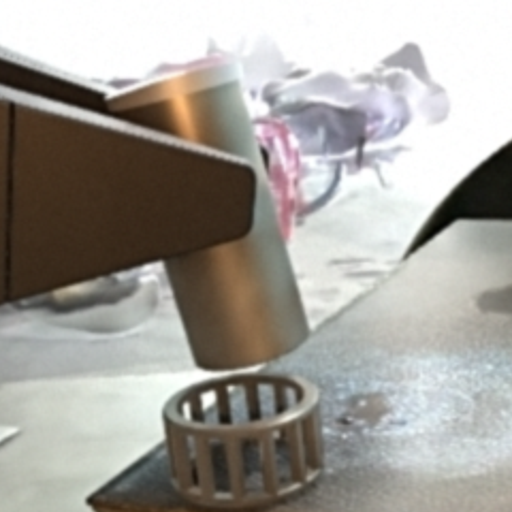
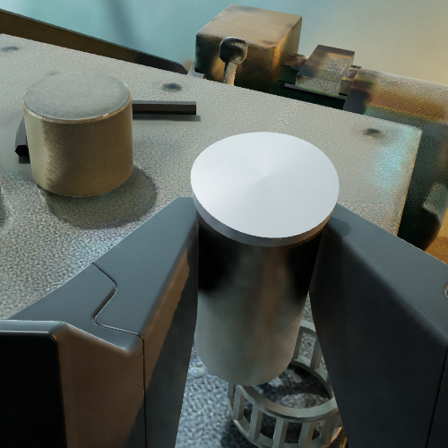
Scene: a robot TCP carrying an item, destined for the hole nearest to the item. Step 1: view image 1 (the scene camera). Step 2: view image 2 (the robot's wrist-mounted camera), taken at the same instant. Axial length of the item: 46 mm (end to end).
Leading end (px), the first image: (253, 349)
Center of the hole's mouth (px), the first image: (241, 398)
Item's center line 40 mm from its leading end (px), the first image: (183, 113)
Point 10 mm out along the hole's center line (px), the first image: (233, 339)
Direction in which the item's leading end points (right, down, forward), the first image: [0.24, 0.93, 0.28]
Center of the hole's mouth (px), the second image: (292, 363)
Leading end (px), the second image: (244, 339)
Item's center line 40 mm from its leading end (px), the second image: (261, 204)
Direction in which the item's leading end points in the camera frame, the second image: [0.00, 0.72, 0.69]
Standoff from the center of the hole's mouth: 5 mm
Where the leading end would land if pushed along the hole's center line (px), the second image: (242, 354)
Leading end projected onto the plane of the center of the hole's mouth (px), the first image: (256, 375)
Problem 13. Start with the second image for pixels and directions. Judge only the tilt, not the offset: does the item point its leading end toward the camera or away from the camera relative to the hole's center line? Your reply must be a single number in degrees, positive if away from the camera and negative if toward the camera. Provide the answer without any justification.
+10
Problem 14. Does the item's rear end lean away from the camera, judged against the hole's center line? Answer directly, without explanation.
No
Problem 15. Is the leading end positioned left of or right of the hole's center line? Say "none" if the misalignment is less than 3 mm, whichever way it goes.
Left
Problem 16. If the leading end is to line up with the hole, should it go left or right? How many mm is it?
Right, 10 mm
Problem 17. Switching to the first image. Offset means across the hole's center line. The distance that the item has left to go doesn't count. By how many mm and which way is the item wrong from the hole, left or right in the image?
3 mm right
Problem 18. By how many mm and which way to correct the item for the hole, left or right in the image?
3 mm left
